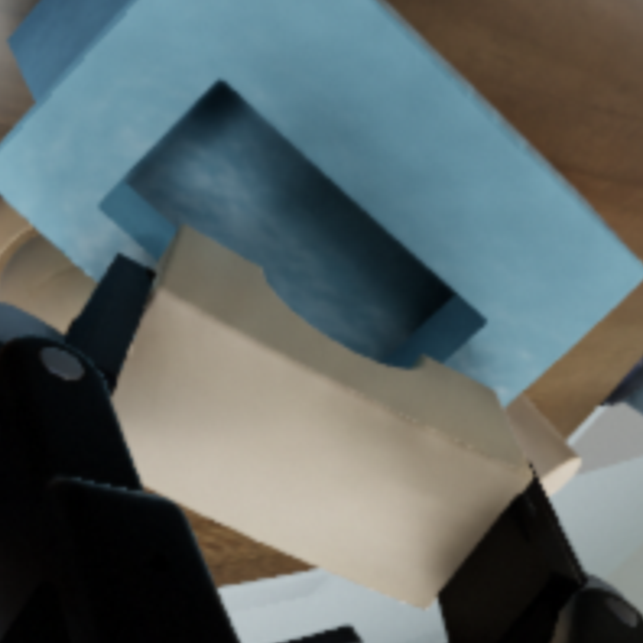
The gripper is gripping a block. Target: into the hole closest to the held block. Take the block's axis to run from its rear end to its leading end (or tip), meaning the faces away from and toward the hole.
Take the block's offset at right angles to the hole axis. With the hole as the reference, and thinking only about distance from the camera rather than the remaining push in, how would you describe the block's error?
Further from the camera than the target
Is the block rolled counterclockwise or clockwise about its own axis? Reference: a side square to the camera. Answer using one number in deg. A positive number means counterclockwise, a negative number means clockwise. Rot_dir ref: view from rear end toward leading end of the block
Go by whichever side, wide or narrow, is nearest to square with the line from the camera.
-31.5
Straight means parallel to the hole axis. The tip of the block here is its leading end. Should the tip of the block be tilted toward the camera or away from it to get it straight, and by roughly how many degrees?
Toward the camera, 4.0°
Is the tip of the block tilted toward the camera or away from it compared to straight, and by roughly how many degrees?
Away from the camera, 4.0°
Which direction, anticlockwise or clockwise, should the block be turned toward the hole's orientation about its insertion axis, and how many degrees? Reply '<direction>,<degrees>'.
clockwise,13.1
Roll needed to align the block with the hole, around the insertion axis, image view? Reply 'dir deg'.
cw 13.1
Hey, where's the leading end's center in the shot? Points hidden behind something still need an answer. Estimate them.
(299, 379)
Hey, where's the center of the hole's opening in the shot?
(296, 269)
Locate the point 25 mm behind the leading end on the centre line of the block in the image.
(301, 454)
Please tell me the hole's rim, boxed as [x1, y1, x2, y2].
[95, 76, 489, 431]
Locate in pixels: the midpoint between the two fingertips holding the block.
(297, 406)
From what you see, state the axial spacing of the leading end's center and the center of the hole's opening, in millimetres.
3.4 mm
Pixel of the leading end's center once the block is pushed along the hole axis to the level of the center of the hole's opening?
(299, 369)
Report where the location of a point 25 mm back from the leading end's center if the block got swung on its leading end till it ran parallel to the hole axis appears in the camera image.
(302, 464)
